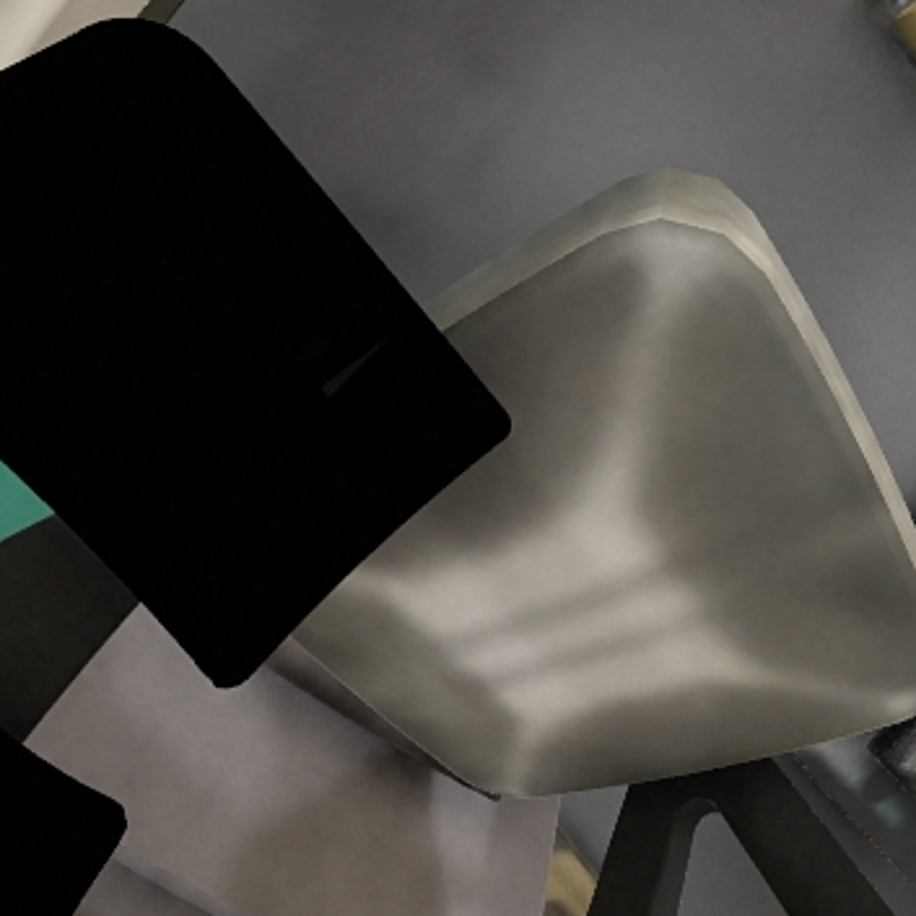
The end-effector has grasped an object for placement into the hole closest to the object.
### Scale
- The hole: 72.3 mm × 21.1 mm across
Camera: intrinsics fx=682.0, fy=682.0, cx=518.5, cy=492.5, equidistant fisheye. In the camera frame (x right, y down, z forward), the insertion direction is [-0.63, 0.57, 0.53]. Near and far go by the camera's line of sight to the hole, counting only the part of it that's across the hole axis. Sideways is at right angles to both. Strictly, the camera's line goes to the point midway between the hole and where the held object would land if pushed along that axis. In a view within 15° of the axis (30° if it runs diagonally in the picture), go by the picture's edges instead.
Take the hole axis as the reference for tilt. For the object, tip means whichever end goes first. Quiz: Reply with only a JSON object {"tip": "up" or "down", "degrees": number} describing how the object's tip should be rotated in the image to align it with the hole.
{"tip": "down", "degrees": 15}
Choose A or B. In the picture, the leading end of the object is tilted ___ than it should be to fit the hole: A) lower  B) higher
B
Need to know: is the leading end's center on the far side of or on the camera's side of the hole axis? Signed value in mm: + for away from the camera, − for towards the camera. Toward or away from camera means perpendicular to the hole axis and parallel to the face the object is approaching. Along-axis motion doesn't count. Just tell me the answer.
-8.0
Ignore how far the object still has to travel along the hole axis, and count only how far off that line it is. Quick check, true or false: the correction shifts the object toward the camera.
False
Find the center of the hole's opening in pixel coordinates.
(354, 664)
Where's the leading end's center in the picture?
(367, 642)
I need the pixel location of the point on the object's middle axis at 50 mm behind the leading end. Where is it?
(660, 538)
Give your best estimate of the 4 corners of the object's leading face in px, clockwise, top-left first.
(252, 460), (504, 706), (477, 795), (183, 544)
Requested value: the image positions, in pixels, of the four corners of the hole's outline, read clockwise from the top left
(213, 509), (518, 716), (500, 805), (153, 587)
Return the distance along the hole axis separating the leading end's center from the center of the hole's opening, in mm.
16.4 mm
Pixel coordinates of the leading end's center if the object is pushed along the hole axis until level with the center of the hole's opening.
(321, 682)
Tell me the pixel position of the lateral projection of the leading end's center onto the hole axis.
(401, 624)
